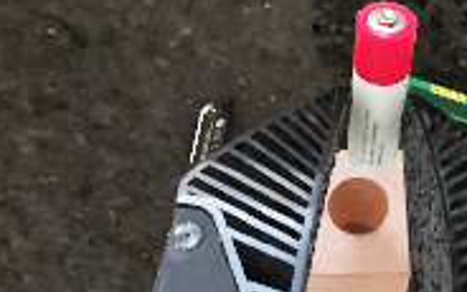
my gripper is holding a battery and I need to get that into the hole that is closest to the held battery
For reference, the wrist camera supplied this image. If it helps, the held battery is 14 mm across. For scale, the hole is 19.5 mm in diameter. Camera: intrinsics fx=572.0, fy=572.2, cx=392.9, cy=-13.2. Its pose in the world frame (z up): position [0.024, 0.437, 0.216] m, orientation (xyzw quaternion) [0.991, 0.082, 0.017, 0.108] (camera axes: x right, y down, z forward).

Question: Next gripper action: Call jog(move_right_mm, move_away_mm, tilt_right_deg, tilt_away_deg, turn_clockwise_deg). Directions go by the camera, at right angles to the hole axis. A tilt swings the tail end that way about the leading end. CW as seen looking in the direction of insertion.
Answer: jog(-2.8, 0.7, -1, -4, 0)
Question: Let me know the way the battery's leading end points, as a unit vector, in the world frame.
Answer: [0.07, -0.91, -0.41]
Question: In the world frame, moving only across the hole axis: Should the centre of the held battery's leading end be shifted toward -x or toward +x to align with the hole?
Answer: -x
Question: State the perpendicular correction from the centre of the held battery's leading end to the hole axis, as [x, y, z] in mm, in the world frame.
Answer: [-2.8, 0.1, -0.7]
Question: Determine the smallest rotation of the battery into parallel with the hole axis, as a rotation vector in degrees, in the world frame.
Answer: [4, 0, 1]
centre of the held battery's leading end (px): [372, 153]
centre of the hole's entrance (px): [358, 205]
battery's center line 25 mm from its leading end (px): [379, 91]
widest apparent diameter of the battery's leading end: 50 px
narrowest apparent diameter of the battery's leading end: 41 px
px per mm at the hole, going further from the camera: 3.0
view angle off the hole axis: 29 degrees
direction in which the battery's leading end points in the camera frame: [-0.09, 0.80, 0.59]
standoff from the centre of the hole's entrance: 30.3 mm
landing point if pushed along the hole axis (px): [366, 207]
